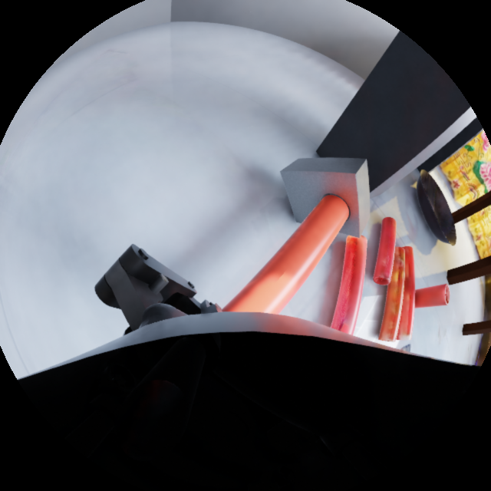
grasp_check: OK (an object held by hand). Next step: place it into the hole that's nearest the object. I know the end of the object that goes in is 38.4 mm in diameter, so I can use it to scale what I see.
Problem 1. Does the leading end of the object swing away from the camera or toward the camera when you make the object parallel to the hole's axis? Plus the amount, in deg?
Away, 1°
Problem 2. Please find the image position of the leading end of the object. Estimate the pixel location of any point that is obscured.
(335, 208)
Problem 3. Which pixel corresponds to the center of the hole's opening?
(334, 209)
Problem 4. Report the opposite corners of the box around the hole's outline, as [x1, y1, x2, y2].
[319, 193, 350, 223]
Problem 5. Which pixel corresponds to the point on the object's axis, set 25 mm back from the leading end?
(326, 220)
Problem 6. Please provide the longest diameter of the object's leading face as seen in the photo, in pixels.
31 px
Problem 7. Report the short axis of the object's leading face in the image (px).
22 px
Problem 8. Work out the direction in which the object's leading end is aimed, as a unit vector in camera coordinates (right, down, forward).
[0.68, -0.65, 0.33]
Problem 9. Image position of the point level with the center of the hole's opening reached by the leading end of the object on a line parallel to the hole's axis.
(335, 208)
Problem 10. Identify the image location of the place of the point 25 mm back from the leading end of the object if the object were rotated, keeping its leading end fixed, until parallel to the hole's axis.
(326, 219)
